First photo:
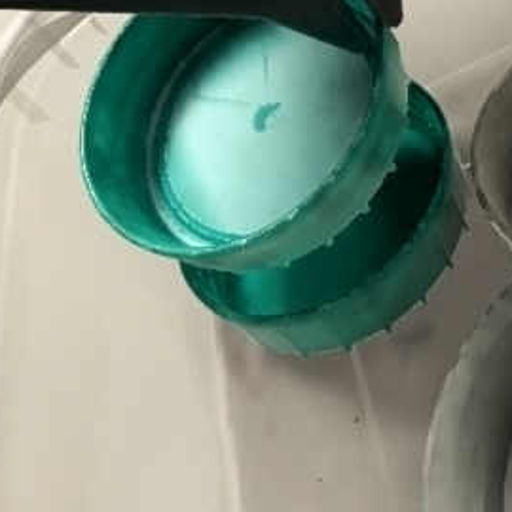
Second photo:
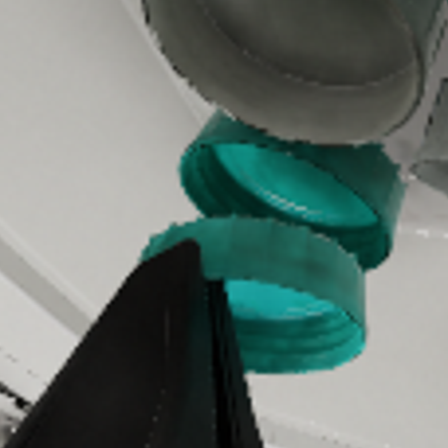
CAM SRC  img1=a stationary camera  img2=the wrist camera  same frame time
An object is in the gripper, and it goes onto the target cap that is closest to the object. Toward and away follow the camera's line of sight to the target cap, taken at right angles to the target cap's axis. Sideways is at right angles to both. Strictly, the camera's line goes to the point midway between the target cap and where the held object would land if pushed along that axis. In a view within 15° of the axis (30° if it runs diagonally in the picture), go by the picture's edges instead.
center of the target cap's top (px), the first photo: (311, 180)
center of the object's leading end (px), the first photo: (271, 122)
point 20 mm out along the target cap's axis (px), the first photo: (246, 85)
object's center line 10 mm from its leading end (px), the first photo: (234, 91)
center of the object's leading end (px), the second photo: (251, 269)
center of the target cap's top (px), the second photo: (280, 213)
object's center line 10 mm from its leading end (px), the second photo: (245, 321)
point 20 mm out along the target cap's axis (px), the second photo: (235, 305)
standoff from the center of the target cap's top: 12.6 mm
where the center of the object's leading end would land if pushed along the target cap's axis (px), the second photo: (279, 213)
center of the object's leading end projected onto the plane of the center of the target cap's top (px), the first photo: (310, 179)
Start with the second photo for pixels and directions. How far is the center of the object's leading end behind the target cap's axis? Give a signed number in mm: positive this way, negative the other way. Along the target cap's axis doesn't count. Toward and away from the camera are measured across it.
0.2
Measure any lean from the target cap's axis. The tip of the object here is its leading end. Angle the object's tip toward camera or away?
toward
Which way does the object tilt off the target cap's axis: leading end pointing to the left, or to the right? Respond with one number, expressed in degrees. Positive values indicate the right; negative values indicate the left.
-16
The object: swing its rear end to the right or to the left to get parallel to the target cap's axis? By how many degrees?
left, 16 deg
